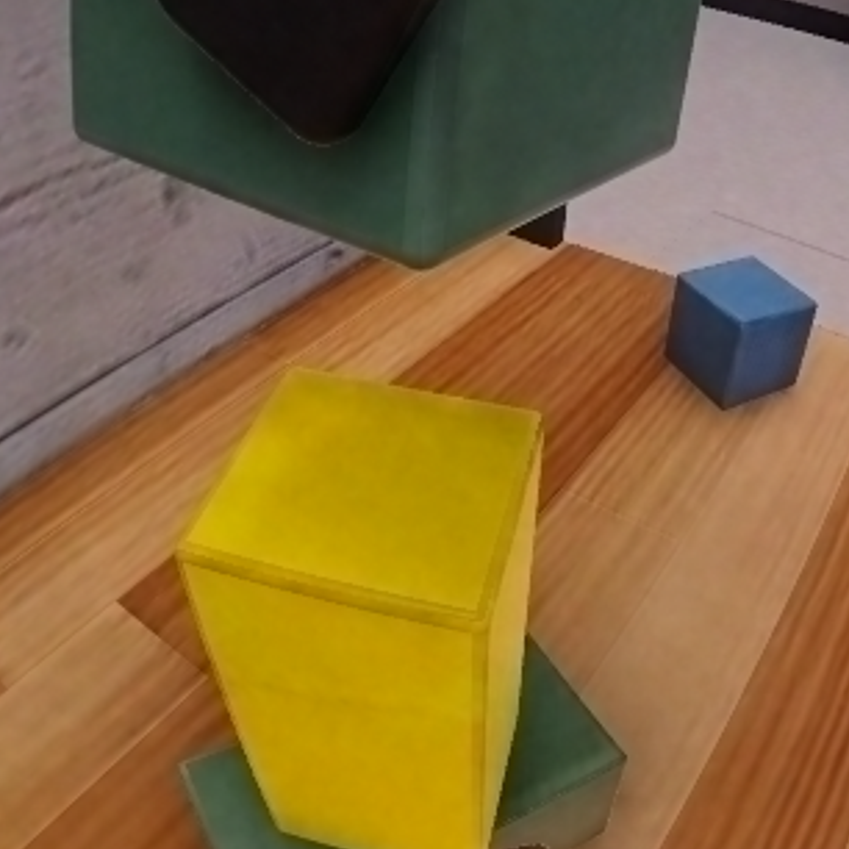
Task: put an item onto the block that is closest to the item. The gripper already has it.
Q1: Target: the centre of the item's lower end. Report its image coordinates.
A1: (383, 144)

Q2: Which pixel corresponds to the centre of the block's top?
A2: (370, 474)

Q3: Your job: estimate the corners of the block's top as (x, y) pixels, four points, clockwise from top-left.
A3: (289, 360), (546, 407), (486, 626), (166, 548)

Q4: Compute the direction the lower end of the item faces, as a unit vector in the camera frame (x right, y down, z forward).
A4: [-0.14, 0.89, 0.43]

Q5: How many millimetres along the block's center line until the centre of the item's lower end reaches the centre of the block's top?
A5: 36 mm

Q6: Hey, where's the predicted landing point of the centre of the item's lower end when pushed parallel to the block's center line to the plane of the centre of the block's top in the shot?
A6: (394, 532)

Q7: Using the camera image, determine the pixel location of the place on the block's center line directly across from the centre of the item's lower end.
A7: (355, 105)

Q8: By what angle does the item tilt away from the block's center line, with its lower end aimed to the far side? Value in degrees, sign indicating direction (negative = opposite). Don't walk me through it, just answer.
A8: -6

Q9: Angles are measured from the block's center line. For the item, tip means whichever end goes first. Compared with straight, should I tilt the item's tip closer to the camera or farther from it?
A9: Farther from the camera.

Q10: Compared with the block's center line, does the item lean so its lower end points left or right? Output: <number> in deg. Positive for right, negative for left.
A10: -4

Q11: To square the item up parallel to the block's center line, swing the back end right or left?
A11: left

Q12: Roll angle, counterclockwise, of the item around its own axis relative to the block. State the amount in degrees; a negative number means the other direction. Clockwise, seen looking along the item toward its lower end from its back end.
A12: -21

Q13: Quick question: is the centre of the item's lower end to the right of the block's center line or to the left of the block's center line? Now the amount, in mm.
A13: right, 2 mm

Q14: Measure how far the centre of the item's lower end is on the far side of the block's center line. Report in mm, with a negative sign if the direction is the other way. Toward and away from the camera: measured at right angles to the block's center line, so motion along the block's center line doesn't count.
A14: -7
